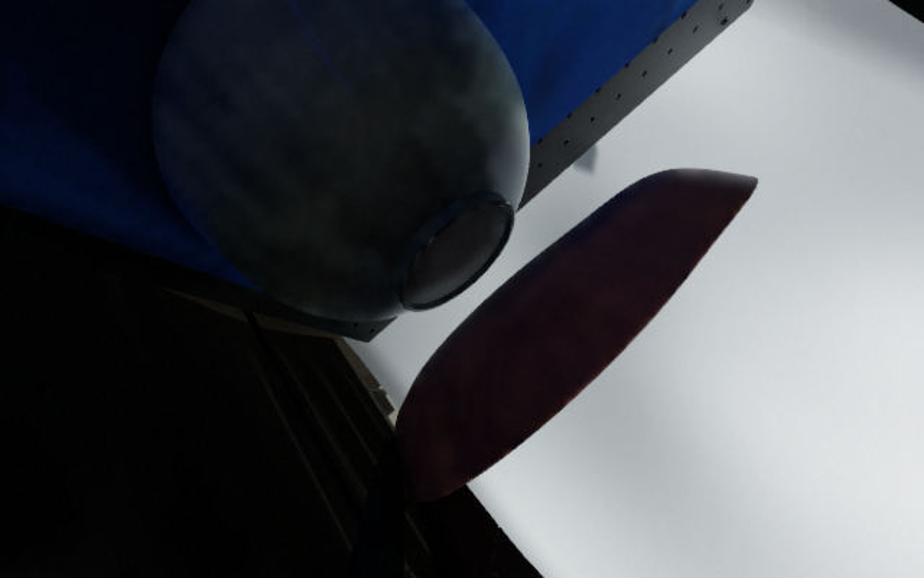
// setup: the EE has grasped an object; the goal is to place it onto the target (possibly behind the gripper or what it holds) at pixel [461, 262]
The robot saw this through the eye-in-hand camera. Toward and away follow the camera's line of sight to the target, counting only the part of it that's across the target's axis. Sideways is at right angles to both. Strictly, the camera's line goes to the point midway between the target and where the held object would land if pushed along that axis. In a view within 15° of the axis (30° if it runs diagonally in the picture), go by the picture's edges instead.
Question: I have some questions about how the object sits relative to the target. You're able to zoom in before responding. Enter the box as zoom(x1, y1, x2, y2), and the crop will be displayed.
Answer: zoom(350, 110, 730, 490)
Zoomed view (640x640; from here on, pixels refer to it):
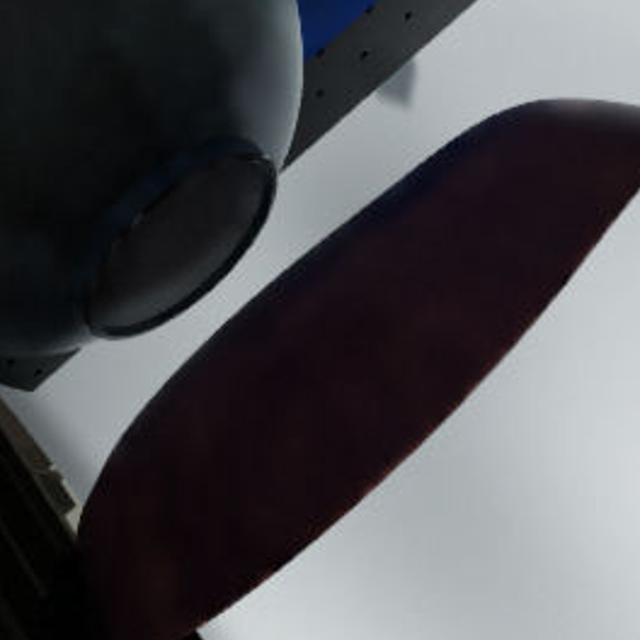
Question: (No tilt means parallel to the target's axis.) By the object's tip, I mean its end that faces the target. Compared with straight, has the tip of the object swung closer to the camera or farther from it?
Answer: closer
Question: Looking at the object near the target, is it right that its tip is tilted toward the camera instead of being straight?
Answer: Yes
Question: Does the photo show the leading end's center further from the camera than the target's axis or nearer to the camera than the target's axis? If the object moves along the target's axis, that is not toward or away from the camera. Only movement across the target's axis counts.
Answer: Further
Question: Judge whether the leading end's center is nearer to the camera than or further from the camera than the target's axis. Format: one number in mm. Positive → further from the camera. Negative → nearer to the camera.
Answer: 4
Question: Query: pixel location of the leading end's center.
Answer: (268, 321)
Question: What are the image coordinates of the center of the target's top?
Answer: (187, 256)
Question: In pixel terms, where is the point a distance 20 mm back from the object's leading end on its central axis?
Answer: (332, 388)
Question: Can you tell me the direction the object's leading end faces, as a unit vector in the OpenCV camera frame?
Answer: [-0.66, -0.72, 0.21]
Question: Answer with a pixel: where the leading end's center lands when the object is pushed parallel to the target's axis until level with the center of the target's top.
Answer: (202, 252)
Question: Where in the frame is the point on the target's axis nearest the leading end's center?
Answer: (254, 328)
